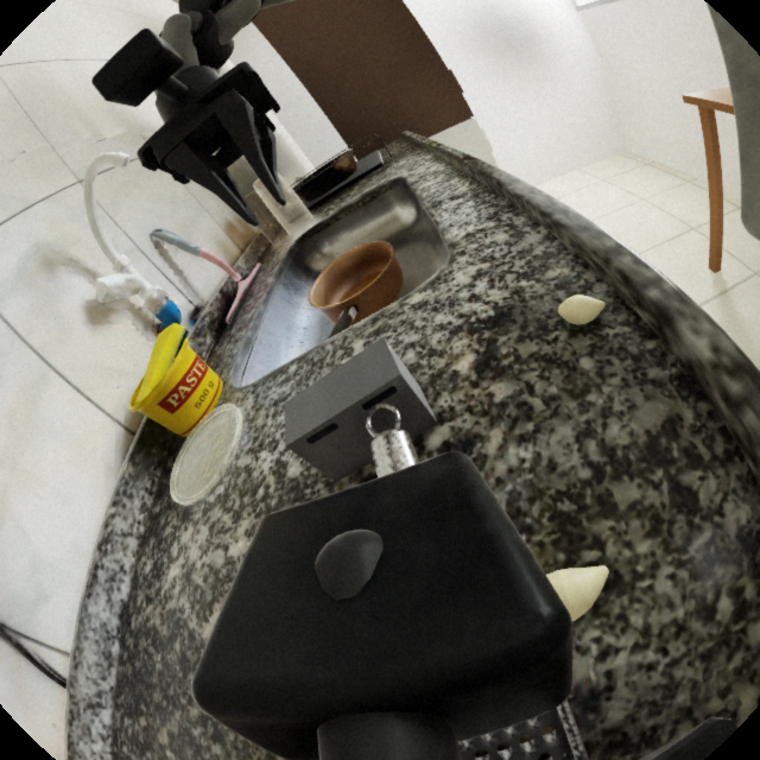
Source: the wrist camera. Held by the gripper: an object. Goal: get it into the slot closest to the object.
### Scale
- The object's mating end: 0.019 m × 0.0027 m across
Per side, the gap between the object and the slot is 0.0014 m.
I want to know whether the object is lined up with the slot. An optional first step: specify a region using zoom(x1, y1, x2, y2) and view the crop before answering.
zoom(320, 360, 440, 480)
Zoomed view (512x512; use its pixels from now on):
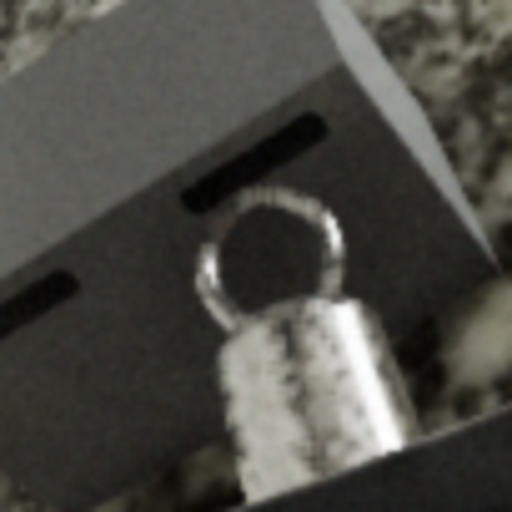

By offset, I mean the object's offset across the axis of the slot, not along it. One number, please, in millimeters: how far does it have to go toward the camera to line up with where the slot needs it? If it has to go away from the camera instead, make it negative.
+2 mm

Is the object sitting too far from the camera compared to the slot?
Yes

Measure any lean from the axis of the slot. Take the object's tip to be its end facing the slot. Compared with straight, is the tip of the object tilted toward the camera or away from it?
The tip is tilted 6° toward the camera.

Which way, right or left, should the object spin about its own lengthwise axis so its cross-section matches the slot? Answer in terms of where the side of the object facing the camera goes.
left

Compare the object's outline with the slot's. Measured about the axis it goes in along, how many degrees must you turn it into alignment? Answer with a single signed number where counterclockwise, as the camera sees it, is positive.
+13 degrees
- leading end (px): (246, 189)
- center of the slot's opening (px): (253, 164)
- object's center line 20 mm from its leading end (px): (283, 308)
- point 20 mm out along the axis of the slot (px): (290, 271)
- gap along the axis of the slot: 2 mm
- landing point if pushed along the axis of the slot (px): (244, 181)
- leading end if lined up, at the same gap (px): (256, 172)
